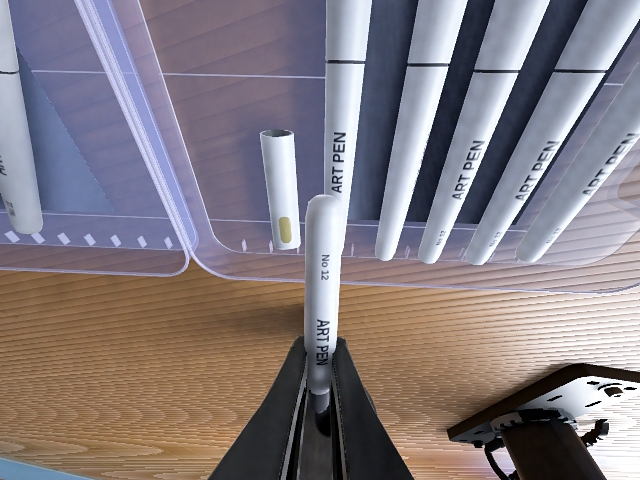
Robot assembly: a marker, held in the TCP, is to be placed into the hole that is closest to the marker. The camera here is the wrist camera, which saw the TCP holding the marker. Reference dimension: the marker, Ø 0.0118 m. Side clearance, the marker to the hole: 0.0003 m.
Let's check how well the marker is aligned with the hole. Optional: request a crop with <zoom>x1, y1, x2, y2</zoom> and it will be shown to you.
<zoom>260, 350, 390, 480</zoom>
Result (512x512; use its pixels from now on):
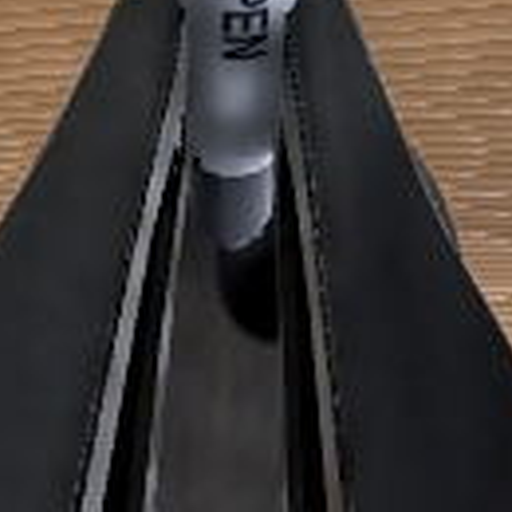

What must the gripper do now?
Swing the marker's tail end 9 degrees nearer to the camera, pivoting on its leading end. Shift the marker 5 mm to the right and 2 mm nearer to the camera. Then slide it straight in.

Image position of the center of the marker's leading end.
(230, 241)

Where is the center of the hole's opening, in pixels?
(273, 271)

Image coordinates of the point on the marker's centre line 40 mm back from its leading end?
(239, 20)

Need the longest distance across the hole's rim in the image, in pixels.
133 px

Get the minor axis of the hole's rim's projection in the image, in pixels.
108 px

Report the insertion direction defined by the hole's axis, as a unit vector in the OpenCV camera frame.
[-0.01, 0.80, 0.60]

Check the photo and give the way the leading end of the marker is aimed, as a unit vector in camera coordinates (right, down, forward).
[-0.03, 0.88, 0.47]

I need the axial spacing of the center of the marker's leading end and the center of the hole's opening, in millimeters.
1 mm

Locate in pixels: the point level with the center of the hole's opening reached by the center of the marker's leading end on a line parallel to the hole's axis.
(229, 243)

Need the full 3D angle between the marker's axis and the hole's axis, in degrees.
9 degrees
